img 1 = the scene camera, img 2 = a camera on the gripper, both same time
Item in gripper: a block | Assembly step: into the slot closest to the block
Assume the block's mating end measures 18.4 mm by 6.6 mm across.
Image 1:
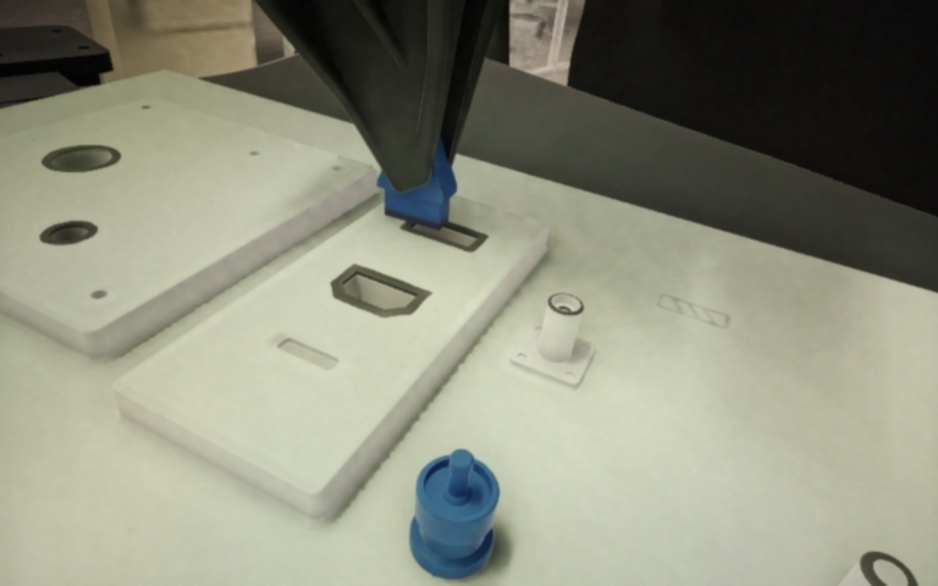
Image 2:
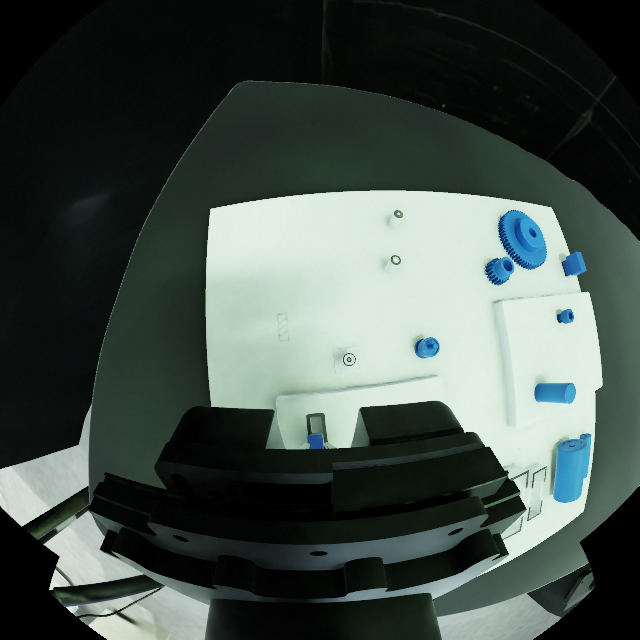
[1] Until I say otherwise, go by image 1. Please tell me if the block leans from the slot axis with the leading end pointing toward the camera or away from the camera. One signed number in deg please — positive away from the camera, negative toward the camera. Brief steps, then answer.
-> Leading end at (416, 218)
10 mm back along its center line: (417, 187)
If it were straight, that would be at (418, 187)
The difference has a component of 0.1 px away from the camera
At about 1.49 px/mm, that's 0.1 / 1.49 = 0.1 mm
Its rear end leans asin(0.1 / 10) = 1° that way, so its leading end points toward the camera
Answer: -1
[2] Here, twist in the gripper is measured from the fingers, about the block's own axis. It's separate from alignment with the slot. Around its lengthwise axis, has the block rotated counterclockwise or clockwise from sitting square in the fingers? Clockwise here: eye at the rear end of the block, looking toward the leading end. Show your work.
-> Across its leading end, its midline runs from (389, 210) to (443, 226)
Square in the fingers, that would run from (391, 209) to (441, 227)
So it's rolled about 7° counterclockwise
Answer: counterclockwise
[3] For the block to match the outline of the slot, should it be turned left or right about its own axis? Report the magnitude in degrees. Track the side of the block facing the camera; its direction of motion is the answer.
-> left, 3°
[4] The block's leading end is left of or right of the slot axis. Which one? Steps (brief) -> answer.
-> Leading end at (416, 218), slot at (444, 231)
Gap along the axis ≈ 0.8 mm
Pushed straight in, it lands at (416, 220)
Its miss has a component of 29.1 px left
Scale that way ≈ 3.35 px/mm
Offset = 29.1 / 3.35 = 8.7 mm
Answer: left
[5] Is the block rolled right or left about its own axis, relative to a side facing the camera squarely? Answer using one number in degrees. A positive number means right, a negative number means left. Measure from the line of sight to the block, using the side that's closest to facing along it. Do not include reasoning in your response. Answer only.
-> -27
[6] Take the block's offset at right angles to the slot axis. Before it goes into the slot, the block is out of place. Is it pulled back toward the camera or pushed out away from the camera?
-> Pushed out
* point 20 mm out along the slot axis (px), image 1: (450, 168)
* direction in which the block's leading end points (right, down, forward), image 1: [-0.08, 0.82, 0.57]
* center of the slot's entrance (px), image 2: (317, 431)
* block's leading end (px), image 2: (317, 445)
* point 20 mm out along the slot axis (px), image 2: (316, 438)
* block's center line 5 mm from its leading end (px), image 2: (317, 448)
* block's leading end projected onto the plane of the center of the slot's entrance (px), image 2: (317, 445)
